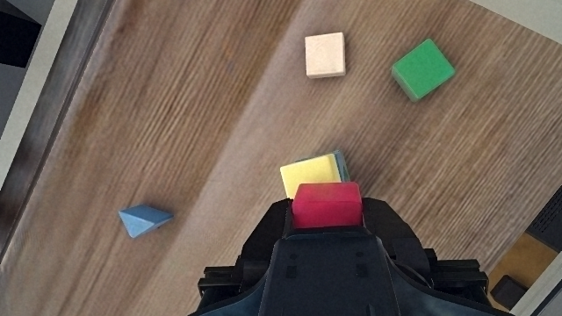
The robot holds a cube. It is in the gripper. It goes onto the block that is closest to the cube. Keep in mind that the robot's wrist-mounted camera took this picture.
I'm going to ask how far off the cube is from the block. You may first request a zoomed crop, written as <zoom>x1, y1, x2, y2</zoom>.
<zoom>210, 66, 460, 316</zoom>
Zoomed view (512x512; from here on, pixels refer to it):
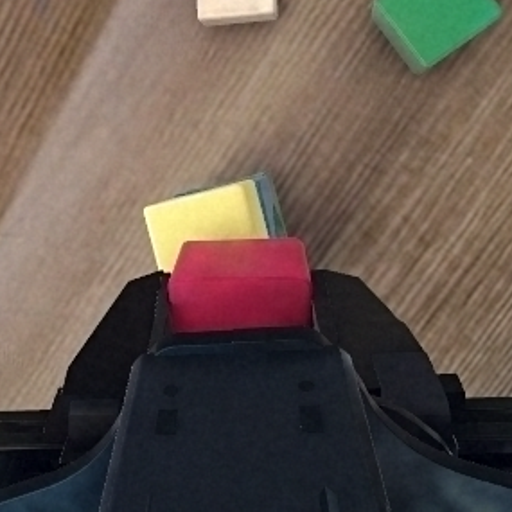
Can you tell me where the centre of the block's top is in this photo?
[216, 299]
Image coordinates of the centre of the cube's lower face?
[245, 292]
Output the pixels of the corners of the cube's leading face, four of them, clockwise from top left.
[181, 239], [304, 235], [307, 345], [189, 346]
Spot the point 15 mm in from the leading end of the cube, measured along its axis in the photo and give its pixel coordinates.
[244, 317]
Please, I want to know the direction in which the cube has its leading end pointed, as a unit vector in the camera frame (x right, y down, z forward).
[0.15, -0.24, 0.96]
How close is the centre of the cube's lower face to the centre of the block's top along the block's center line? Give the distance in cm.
1.14 cm
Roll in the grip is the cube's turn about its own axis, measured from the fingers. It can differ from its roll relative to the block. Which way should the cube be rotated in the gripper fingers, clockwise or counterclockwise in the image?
Counterclockwise
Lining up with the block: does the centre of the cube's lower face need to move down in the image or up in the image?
Down
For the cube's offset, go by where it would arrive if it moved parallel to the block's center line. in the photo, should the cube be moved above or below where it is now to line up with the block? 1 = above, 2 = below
2
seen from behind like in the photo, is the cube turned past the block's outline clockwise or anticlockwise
clockwise
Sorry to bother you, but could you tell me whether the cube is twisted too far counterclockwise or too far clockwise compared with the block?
Clockwise
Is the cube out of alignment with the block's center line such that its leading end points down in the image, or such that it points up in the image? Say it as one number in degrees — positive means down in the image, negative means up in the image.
-10
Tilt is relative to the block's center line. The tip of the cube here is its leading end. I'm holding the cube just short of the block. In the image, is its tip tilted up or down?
Up
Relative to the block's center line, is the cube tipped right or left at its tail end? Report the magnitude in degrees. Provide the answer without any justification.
Right, 7°
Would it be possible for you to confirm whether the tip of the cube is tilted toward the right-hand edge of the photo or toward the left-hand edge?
It is tilted toward the left-hand edge.
